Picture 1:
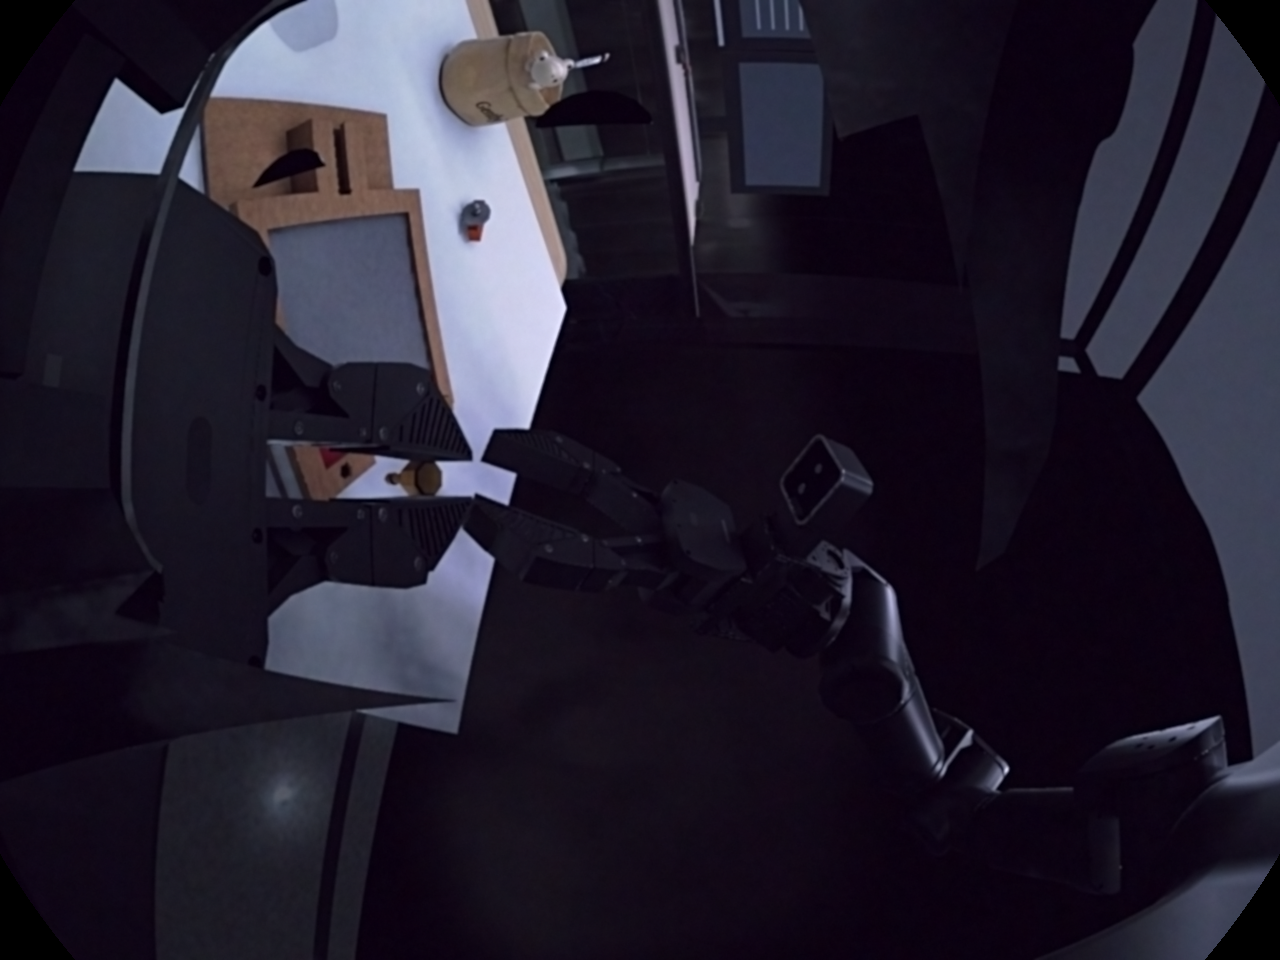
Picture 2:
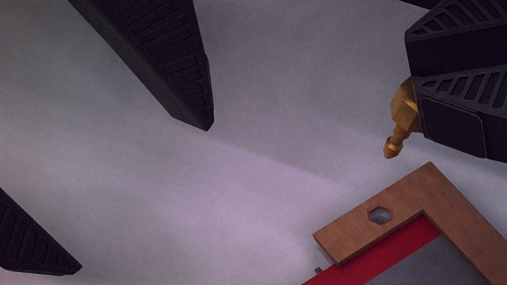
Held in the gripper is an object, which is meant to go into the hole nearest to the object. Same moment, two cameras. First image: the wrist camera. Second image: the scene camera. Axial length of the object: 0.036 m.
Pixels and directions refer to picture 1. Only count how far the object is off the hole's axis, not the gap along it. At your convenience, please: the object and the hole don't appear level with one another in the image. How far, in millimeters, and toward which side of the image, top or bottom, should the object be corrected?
Toward the top, 2.9 mm
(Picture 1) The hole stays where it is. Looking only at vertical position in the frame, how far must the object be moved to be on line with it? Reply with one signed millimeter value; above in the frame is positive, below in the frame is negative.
+2.9 mm
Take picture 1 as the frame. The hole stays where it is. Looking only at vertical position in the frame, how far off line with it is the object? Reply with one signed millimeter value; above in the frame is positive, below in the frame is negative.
-2.9 mm
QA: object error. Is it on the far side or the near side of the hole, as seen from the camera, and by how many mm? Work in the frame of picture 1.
Near side, 2.8 mm
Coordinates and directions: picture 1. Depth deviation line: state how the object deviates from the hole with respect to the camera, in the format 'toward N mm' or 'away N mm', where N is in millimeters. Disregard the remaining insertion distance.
toward 2.8 mm
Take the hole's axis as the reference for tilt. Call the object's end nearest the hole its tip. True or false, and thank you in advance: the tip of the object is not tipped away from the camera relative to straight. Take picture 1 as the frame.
False
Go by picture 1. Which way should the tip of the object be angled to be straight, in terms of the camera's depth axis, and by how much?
Toward the camera, 19°
